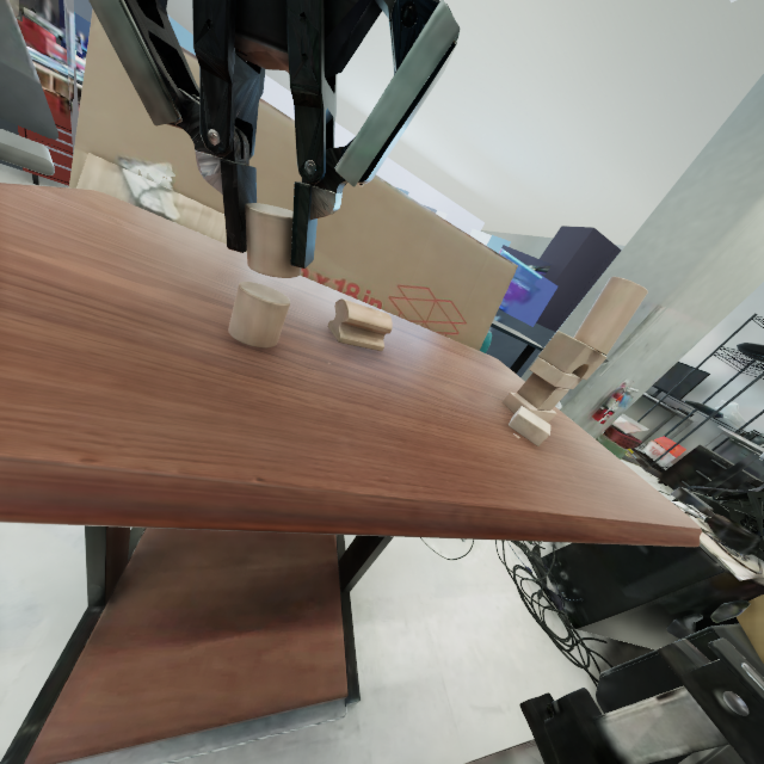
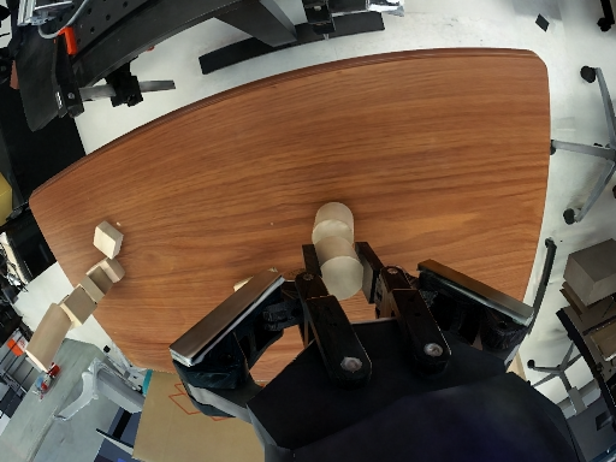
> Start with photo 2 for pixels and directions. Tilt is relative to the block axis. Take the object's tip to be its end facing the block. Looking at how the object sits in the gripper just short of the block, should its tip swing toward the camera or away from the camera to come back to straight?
Its tip should swing 9° toward the camera.
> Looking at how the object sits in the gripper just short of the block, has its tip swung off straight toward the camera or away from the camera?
Its tip has swung 9° away from the camera.
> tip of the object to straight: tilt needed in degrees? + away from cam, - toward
-9°
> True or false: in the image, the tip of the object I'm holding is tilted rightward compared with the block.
False
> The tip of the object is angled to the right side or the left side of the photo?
It is angled to the left side.
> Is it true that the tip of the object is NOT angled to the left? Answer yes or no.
no
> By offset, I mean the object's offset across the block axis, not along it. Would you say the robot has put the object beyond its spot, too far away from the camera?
Yes
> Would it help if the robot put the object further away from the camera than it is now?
No
